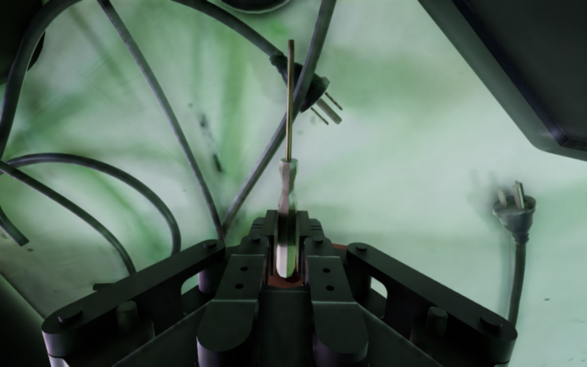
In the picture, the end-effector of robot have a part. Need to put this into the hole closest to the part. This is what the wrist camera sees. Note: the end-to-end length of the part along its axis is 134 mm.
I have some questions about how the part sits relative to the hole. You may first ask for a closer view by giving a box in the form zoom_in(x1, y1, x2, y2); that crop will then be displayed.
zoom_in(240, 200, 350, 310)
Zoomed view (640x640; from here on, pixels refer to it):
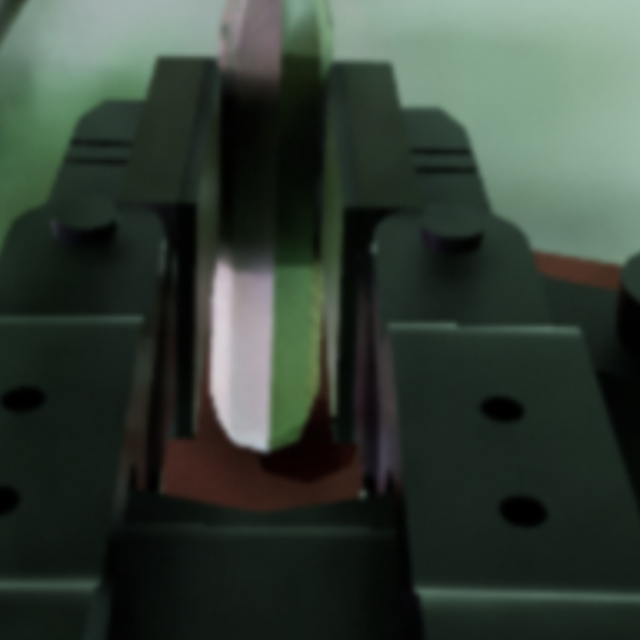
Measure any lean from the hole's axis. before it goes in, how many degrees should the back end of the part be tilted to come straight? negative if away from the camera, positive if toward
+2°
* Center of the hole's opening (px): (302, 436)
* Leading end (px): (264, 418)
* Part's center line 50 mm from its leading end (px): (272, 14)
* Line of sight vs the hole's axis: 47°
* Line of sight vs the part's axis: 50°
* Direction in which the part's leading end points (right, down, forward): [-0.03, 0.93, 0.36]
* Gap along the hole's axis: 0.30 cm
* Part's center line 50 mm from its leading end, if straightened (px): (259, 22)
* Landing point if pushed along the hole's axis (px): (264, 439)
